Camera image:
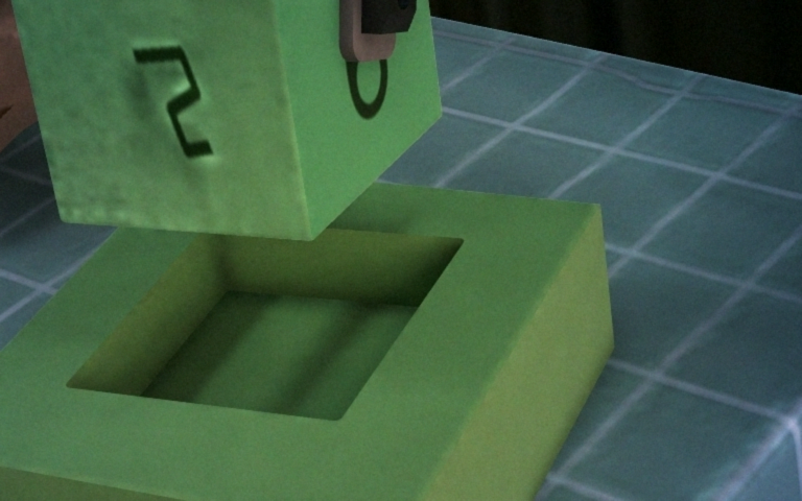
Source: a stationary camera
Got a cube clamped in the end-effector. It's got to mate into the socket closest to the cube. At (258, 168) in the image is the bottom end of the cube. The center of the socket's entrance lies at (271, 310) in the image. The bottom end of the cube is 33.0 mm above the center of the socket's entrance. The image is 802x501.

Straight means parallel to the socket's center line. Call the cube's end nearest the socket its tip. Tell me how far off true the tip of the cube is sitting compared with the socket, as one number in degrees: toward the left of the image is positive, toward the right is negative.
2°
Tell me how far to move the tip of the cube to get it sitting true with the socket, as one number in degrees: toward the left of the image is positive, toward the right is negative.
-2°
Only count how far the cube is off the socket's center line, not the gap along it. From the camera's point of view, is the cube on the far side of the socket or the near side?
The far side
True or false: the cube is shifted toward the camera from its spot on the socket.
False
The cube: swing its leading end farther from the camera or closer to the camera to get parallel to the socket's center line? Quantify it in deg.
6 deg farther
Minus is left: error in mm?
4.1 mm
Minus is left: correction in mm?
-4.1 mm
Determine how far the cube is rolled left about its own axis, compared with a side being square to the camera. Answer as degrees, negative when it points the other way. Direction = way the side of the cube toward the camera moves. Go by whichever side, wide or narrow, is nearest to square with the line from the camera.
33
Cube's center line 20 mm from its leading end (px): (245, 93)
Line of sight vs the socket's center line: 57 deg
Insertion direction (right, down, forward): [0.14, 0.83, 0.53]
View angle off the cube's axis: 67 deg
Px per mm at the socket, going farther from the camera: 2.2
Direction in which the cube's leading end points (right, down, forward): [0.12, 0.89, 0.44]
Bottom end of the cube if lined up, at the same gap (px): (246, 197)
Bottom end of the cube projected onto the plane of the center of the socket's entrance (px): (281, 279)
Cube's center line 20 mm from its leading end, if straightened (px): (242, 97)
